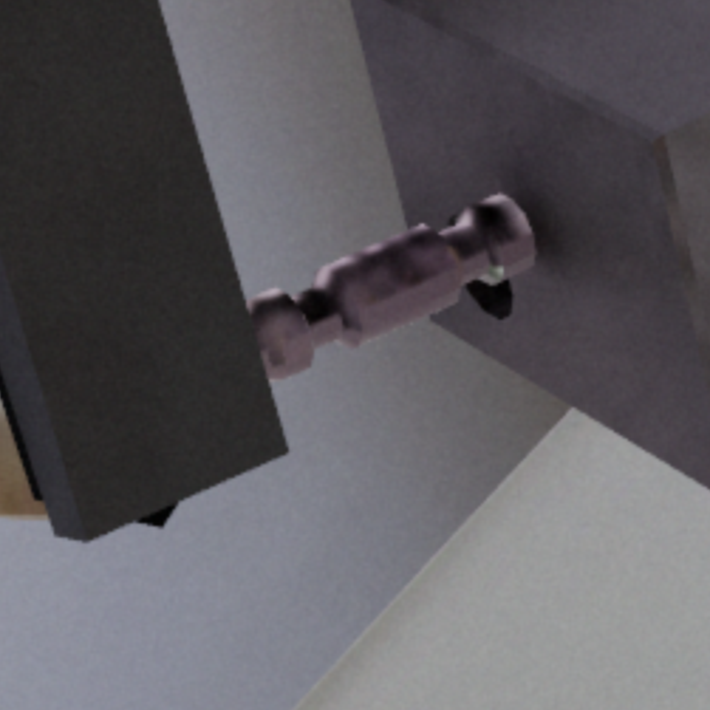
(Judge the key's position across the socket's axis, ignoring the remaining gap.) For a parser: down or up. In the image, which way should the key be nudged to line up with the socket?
down
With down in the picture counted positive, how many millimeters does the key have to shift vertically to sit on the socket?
1.0 mm
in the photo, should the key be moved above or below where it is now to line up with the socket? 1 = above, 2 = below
2
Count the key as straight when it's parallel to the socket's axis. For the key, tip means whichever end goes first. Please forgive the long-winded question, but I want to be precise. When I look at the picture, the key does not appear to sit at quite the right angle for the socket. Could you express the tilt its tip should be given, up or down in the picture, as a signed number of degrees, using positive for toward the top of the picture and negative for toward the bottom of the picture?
+2°
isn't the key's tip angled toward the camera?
no
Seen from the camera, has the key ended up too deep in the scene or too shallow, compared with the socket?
Too shallow
